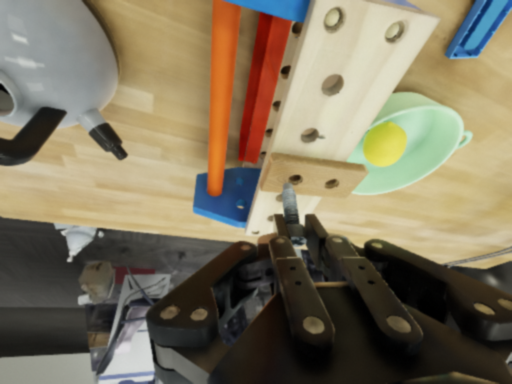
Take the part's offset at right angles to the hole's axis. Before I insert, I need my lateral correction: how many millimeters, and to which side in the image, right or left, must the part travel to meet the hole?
7.4 mm, right

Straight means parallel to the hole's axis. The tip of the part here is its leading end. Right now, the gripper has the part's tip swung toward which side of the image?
Right

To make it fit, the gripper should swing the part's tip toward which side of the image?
Left

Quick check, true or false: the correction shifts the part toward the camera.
False

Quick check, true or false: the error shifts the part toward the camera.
True

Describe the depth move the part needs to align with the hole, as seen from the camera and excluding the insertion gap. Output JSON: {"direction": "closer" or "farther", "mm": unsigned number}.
{"direction": "farther", "mm": 4.7}
